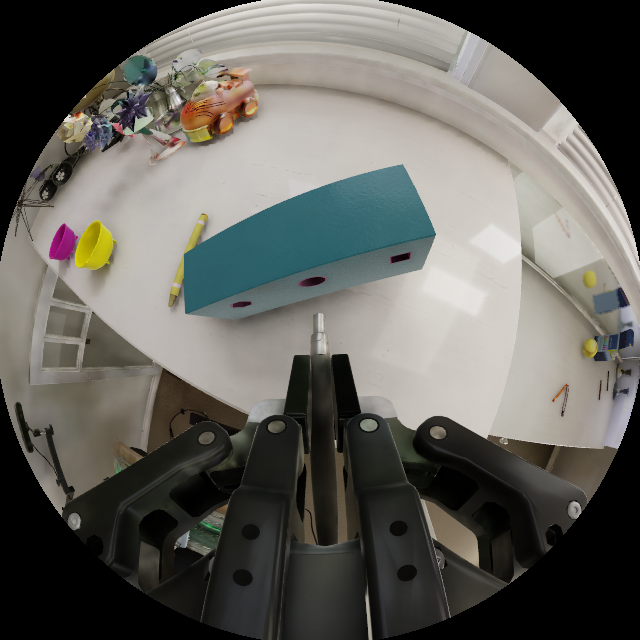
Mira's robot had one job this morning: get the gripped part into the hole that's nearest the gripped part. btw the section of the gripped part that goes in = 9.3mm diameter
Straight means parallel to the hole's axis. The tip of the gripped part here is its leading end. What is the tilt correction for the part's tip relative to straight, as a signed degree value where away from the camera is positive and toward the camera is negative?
-18°
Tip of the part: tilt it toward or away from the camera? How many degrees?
Toward, 18°
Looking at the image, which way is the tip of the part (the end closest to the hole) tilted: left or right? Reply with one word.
right
